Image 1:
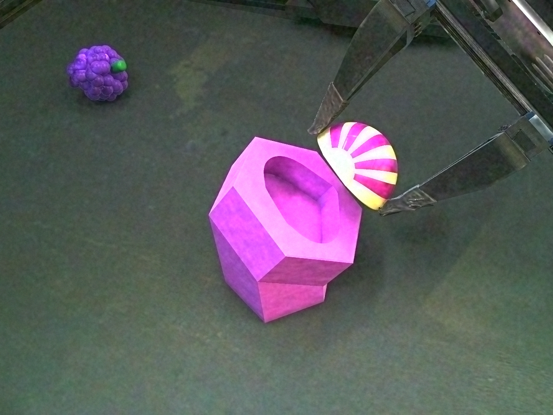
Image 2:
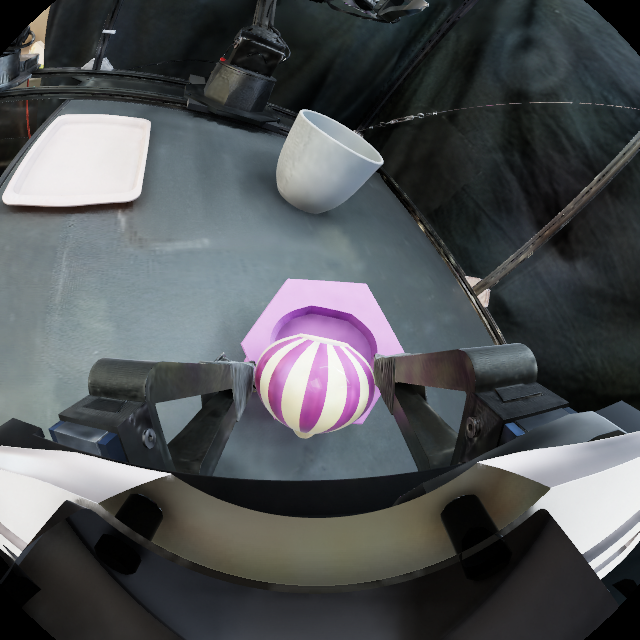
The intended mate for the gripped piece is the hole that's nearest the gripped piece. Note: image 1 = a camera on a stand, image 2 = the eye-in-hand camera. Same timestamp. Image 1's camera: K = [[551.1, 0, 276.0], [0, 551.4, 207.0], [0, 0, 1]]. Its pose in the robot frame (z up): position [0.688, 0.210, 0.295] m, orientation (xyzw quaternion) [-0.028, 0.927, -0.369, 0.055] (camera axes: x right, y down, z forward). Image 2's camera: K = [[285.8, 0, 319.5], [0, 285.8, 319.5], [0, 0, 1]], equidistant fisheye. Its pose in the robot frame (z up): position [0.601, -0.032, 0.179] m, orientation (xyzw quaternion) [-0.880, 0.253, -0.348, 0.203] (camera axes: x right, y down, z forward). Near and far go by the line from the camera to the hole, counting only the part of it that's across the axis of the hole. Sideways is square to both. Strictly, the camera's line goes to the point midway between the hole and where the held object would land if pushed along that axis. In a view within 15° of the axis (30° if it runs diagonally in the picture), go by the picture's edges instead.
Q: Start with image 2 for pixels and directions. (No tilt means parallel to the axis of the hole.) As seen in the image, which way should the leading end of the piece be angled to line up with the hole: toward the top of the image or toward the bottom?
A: bottom
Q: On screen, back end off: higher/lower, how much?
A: Lower, 17°
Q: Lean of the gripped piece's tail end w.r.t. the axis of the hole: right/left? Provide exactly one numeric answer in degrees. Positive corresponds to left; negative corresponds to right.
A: 1
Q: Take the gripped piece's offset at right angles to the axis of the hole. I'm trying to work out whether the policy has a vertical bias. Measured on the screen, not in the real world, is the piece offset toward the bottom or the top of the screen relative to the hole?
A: Bottom
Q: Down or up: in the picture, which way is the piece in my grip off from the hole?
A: down
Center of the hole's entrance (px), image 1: [303, 197]
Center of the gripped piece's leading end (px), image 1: [347, 173]
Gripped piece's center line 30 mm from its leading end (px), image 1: [386, 139]
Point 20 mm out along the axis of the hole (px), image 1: [323, 178]
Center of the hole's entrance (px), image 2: [323, 349]
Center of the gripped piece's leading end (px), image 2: [314, 382]
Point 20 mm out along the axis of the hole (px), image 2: [325, 343]
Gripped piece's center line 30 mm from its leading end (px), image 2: [314, 402]
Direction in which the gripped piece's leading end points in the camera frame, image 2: [-0.01, -0.04, 1.00]
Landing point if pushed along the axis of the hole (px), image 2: [314, 383]
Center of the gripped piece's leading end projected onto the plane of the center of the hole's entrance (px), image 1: [325, 194]
